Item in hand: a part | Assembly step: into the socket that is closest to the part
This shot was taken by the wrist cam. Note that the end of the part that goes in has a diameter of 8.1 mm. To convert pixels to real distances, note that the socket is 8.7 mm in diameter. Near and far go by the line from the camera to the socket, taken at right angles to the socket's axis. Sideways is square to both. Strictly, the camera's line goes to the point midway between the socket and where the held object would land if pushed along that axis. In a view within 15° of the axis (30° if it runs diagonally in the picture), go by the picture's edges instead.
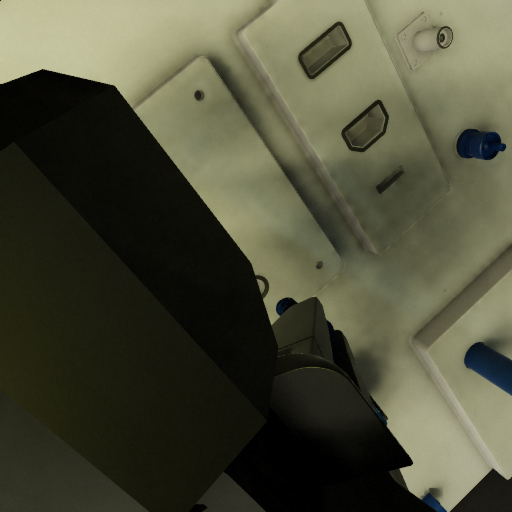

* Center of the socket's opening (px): [255, 288]
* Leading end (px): [285, 306]
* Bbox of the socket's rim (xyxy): [246, 279, 265, 298]
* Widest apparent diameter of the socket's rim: 20 px
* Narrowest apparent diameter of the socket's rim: 17 px
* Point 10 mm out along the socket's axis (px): [264, 297]
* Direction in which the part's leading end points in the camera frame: [-0.30, -0.24, 0.92]
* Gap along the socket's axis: 0.028 m
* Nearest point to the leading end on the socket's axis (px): [283, 316]
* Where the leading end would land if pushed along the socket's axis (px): [257, 280]
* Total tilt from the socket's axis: 6°
